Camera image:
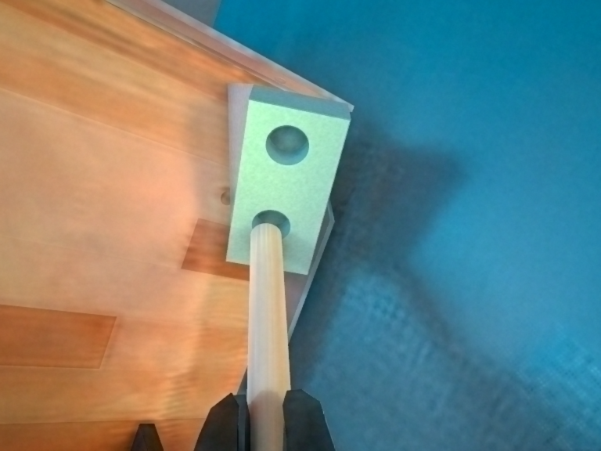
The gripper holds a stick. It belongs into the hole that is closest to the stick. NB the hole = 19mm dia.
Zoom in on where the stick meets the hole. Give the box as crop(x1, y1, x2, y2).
crop(190, 200, 320, 330)
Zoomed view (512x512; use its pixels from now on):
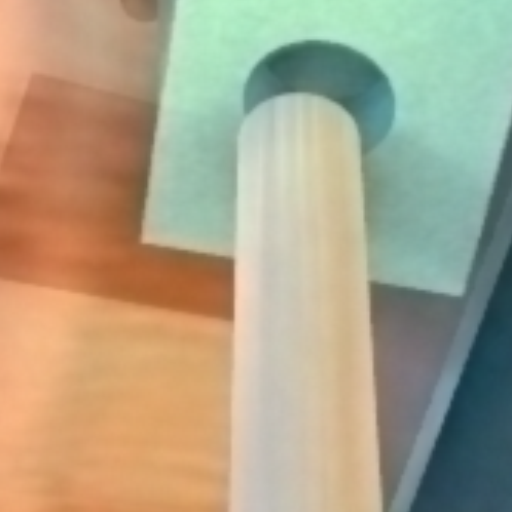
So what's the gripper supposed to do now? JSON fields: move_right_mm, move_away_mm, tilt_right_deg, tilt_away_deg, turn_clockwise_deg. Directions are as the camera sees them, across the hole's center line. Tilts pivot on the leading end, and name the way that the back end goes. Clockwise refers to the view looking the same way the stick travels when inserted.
{"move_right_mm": 1.9, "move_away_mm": -4.3, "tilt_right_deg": -5, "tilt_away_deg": -4, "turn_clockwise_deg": 0}
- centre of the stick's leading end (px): (299,138)
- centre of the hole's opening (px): (319,104)
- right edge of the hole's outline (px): (395,114)
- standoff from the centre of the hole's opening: 0.0018 m
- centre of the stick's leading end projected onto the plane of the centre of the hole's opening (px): (300,130)
